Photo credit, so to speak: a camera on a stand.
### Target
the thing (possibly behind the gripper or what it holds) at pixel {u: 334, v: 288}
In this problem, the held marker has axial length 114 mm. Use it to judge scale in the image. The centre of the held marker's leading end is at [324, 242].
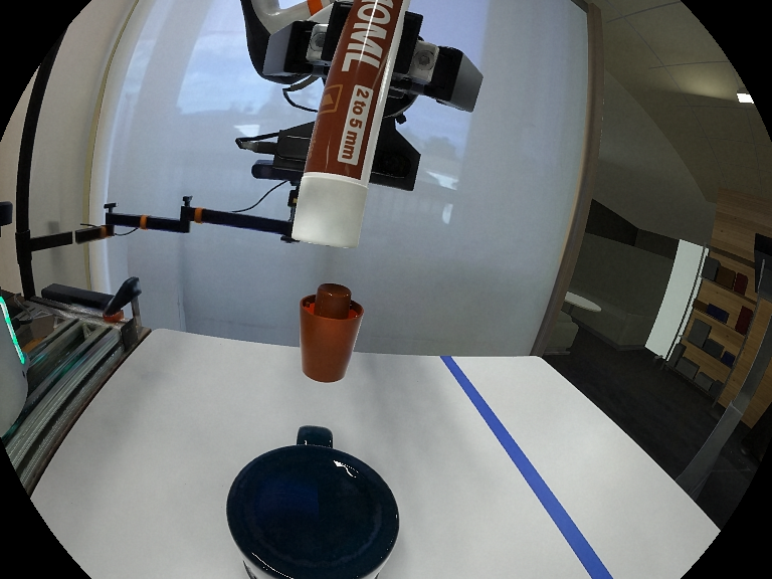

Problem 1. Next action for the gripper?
Swing the held marker's back end 5° toward the camera, pivoting on its bottom. Move the held marker 4.7 mm right and 2.4 mm away from the camera. Then slide it straight on.

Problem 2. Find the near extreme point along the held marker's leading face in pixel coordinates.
[322, 245]

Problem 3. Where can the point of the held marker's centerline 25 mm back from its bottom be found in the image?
[341, 150]

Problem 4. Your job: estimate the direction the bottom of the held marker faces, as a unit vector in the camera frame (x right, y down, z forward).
[-0.18, 0.96, 0.21]

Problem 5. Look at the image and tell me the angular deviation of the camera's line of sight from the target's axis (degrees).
71°

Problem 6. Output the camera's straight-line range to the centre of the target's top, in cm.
8.1 cm

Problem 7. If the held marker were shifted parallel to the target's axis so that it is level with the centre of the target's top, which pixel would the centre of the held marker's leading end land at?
[317, 288]

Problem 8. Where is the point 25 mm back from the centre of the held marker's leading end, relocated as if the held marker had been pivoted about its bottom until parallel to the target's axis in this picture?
[341, 148]
